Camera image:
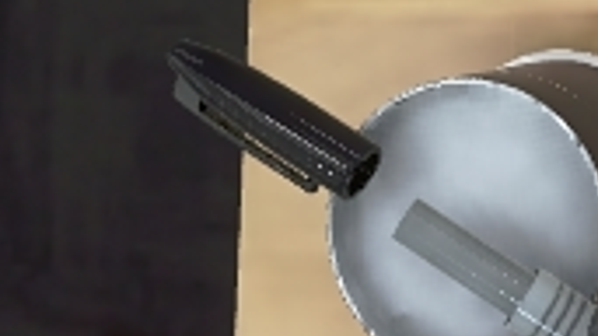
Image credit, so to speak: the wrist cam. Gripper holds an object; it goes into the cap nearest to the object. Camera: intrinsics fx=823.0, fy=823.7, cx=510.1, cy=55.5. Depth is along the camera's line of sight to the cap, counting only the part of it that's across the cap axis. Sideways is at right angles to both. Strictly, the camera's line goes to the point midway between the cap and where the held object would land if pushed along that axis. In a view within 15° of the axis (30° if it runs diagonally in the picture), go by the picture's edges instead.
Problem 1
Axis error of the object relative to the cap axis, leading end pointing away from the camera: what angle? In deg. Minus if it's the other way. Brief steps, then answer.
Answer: If it were straight, the object would be seen about 76° from end-on
It's seen about 85° from end-on
Its back end leans 85 - 76 = 9° farther from the camera, so its leading end points closer to the camera
Answer: -9
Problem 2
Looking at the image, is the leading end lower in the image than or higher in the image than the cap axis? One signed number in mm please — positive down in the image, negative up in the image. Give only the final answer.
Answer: 2.5
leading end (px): (405, 217)
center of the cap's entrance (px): (363, 173)
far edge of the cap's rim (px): (369, 178)
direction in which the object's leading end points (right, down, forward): [-0.84, -0.54, 0.09]
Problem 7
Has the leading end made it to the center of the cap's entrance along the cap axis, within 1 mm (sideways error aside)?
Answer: no
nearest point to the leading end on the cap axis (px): (418, 210)
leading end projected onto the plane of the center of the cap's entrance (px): (347, 179)
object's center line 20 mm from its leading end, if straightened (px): (492, 276)
